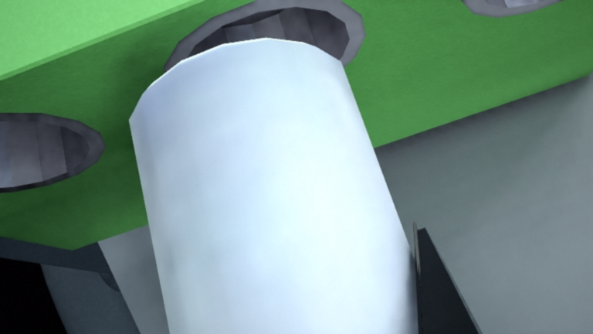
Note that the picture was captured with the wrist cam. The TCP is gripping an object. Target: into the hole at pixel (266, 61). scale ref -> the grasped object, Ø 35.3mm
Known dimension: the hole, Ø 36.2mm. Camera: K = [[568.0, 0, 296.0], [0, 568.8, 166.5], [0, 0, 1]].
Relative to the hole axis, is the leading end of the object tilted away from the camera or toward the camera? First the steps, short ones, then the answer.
If it were straight, the object would be seen about 64° from end-on
It's seen about 60° from end-on
Its back end leans 64 - 60 = 4° toward the camera, so its leading end points away from the camera
Answer: Away
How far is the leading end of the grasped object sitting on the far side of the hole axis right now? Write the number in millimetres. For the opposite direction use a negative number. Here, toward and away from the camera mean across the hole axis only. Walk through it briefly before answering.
Leading end at [239, 99], hole at [266, 61]
Gap along the axis ≈ 18.4 mm
Pushed straight in, it lands at [214, 6]
Its miss has a component of 65.7 px toward the camera
Scale that way ≈ 2.8 px/mm
Offset = 65.7 / 2.8 = 23.5 mm
Answer: -23.5
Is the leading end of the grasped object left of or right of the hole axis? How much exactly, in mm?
6.9 mm left
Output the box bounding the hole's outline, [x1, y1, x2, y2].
[181, 6, 348, 103]
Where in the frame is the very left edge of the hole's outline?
[183, 84]
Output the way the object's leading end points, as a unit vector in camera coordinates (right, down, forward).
[-0.27, -0.89, 0.37]
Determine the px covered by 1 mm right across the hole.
4.7
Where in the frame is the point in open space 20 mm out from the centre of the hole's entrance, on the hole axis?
[291, 145]
